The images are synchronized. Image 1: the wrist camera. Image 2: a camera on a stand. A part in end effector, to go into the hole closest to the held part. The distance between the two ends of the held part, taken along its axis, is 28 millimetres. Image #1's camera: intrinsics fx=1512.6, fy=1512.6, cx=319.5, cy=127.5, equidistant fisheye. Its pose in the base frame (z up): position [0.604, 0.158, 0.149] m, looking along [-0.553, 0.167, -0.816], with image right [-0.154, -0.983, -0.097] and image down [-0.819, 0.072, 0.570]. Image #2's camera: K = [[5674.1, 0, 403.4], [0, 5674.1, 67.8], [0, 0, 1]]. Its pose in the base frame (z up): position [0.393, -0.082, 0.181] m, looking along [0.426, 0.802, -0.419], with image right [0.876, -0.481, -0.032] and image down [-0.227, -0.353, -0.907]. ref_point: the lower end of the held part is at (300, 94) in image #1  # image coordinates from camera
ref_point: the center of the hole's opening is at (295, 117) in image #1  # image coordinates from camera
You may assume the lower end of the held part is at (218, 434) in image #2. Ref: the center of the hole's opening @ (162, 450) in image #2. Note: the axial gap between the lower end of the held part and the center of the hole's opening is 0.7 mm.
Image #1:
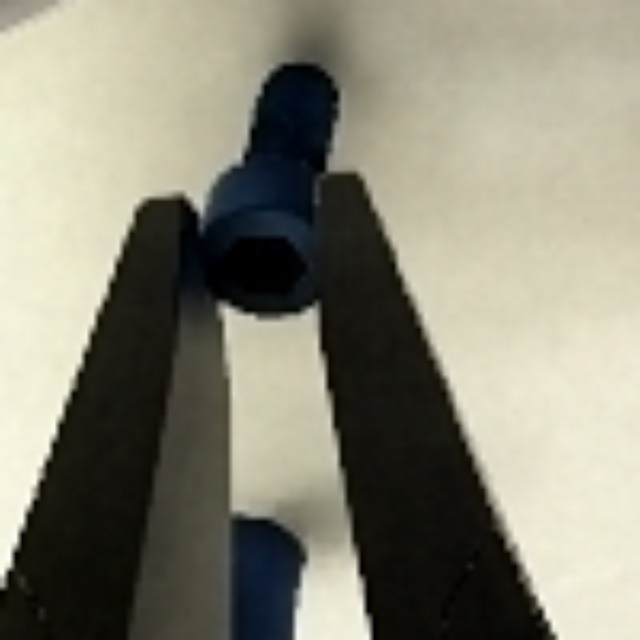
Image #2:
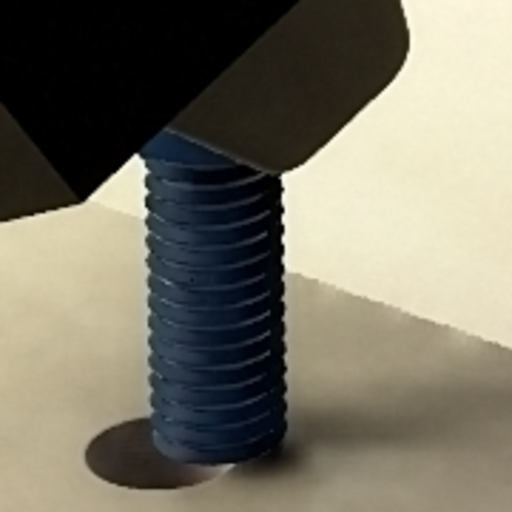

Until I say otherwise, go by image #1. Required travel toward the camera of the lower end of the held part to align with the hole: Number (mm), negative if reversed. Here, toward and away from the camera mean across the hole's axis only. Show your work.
Image #1: leading end at (300, 94), hole at (295, 117)
Image #2: leading end at (218, 434), hole at (162, 450)
Let g be the gap along the axis, d the offset away from image #1's camera, and s the offset to the right in image #1
s ≈ 0.0 mm
In image #1 it looks -2.4 mm out along the axis: 0.57 g + 0.82 d = -2.4
In image #2 it looks 0.8 mm out along the axis: 0.88 g - 0.05 d - 0.47 s = 0.8
Solving: g = 0.7 mm, d = -3.4 mm
Final answer: -3.4

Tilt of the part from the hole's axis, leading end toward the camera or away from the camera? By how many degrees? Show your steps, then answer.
Leading end at (300, 94)
20 mm back along its center line: (275, 209)
If it were straight, that would be at (276, 214)
The difference has a component of 5.1 px toward the camera
At about 8.51 px/mm, that's 5.1 / 8.51 = 0.6 mm
Its rear end leans asin(0.6 / 20) = 2° that way, so its leading end points away from the camera
Final answer: Away, 2°

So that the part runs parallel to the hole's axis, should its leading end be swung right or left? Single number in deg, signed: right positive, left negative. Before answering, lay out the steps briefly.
Leading end at (300, 94)
20 mm back along its center line: (275, 209)
If it were straight, that would be at (276, 214)
The difference has a component of 2.3 px left
At about 10.91 px/mm, that's 2.3 / 10.91 = 0.2 mm
Its rear end leans asin(0.2 / 20) = 1° that way, so its leading end points right
Final answer: -1
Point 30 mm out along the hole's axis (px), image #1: (258, 308)
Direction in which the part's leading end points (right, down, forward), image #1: [0.10, -0.54, 0.83]
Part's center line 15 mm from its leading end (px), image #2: (214, 205)
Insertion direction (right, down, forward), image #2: [0.03, 0.91, 0.42]
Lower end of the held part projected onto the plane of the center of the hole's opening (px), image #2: (219, 444)
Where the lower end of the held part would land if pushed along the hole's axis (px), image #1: (301, 90)
